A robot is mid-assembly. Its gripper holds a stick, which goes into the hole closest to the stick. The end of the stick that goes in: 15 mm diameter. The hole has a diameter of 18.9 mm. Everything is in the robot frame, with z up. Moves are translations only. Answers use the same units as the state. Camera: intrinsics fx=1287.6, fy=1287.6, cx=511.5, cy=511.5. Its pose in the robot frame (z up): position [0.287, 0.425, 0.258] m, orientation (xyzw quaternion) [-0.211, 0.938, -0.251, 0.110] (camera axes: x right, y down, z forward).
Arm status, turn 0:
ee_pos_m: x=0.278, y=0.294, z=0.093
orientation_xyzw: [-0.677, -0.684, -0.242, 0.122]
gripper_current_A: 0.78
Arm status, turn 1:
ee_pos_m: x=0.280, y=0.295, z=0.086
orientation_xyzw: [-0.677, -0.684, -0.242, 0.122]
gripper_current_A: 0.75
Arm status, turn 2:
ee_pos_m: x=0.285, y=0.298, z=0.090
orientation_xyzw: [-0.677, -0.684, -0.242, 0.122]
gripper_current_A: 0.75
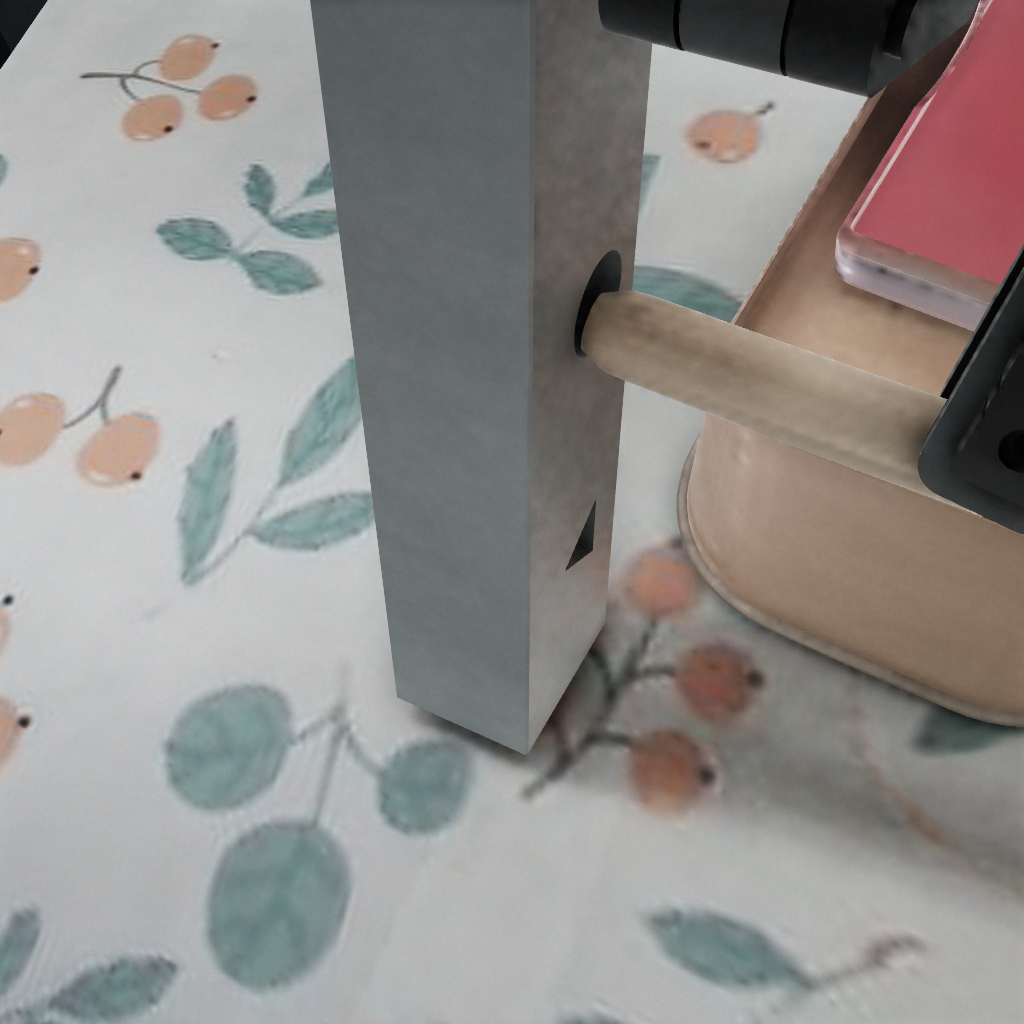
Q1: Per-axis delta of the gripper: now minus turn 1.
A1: x=0.005, y=0.003, z=0.004
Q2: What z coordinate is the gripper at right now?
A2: 0.090
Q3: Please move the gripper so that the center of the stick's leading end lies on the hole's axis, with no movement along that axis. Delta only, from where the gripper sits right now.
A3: x=0.000, y=-0.005, z=-0.001
